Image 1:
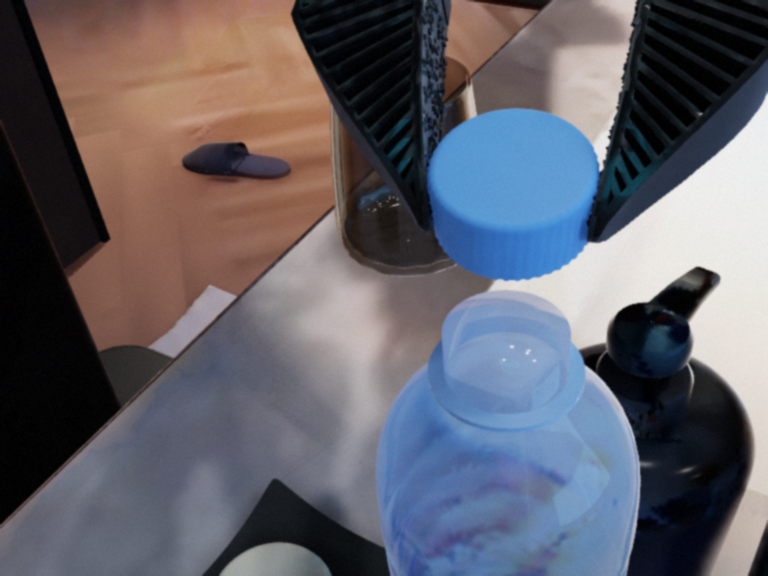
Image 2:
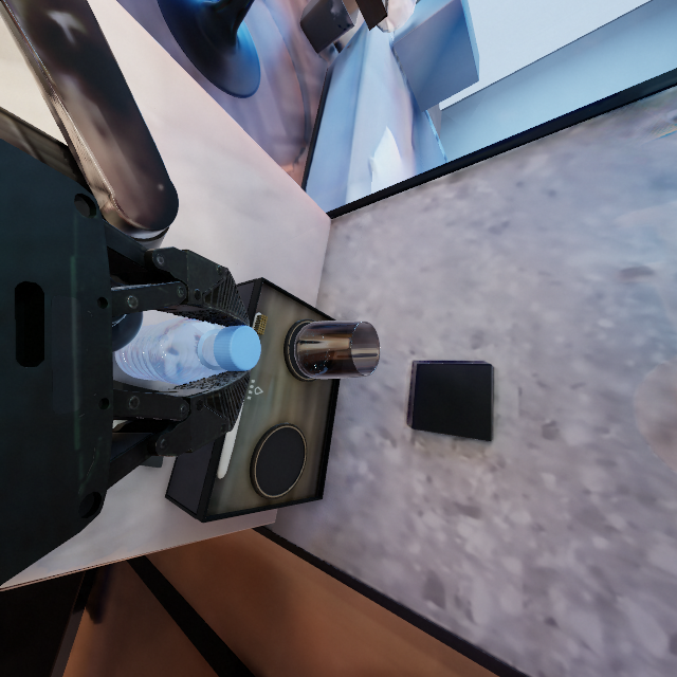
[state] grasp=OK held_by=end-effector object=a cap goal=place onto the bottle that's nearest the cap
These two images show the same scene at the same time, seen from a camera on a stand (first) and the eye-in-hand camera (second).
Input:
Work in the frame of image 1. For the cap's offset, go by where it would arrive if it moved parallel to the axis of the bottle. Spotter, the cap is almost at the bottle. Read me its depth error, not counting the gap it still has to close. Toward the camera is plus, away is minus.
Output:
-8.7 mm
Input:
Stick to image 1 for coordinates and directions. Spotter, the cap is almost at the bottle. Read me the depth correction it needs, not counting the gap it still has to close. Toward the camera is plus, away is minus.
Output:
+8.7 mm
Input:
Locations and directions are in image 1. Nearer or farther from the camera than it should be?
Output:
farther
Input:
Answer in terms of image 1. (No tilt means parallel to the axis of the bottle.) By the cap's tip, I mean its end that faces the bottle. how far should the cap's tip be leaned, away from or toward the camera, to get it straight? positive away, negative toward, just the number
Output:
-14.5°
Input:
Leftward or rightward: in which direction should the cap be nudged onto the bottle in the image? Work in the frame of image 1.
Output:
Leftward
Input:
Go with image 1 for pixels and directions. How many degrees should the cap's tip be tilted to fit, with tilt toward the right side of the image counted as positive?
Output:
-1.6°
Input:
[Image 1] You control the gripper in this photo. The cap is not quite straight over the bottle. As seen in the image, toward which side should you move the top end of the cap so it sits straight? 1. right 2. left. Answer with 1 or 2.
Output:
1
